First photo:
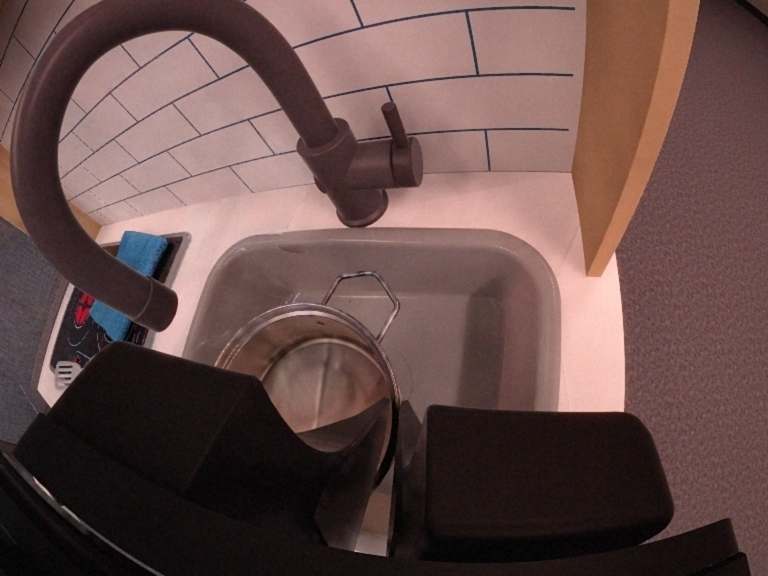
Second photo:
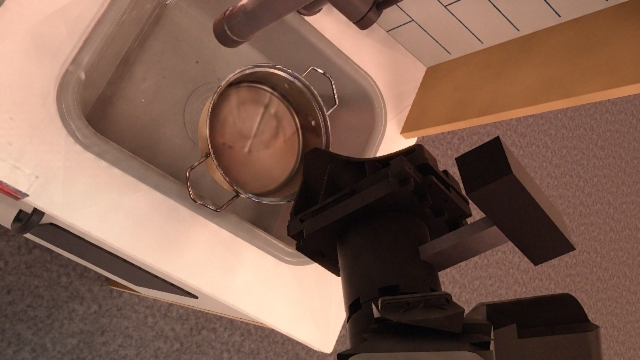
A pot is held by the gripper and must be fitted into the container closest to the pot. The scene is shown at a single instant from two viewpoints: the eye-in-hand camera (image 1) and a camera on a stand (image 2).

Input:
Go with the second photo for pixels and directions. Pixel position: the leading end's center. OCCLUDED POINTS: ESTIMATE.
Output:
(252, 139)
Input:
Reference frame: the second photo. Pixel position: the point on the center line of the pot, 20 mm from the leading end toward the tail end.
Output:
(265, 135)
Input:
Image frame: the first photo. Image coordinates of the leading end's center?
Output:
(319, 419)
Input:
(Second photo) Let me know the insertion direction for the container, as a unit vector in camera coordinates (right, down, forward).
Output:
[-0.55, 0.08, 0.83]
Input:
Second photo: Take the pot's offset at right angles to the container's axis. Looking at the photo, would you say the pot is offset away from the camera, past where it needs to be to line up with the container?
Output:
No
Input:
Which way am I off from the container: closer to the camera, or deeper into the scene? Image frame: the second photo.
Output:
Closer to the camera.
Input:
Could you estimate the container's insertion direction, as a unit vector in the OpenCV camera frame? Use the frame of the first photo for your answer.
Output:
[0.30, 0.42, 0.86]
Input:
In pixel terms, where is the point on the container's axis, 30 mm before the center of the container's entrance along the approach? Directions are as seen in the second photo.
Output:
(270, 97)
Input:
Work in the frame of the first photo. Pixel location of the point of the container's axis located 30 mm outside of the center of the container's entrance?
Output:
(291, 355)
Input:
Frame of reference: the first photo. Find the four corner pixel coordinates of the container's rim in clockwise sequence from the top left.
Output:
(226, 244), (539, 239), (511, 563), (165, 450)
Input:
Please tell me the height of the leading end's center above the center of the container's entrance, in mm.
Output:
8
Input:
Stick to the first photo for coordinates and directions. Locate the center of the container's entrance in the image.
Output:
(320, 368)
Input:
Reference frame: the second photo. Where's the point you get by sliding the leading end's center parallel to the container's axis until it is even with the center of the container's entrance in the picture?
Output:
(247, 141)
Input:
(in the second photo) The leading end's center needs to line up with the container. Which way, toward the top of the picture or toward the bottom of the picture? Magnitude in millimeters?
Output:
25 mm up
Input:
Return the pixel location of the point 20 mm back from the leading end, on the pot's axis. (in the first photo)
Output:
(298, 415)
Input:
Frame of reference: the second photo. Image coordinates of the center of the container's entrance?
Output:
(251, 104)
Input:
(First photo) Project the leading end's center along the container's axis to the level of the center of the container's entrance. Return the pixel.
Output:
(327, 420)
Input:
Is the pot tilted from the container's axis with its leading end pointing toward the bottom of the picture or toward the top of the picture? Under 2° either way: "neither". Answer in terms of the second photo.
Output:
neither
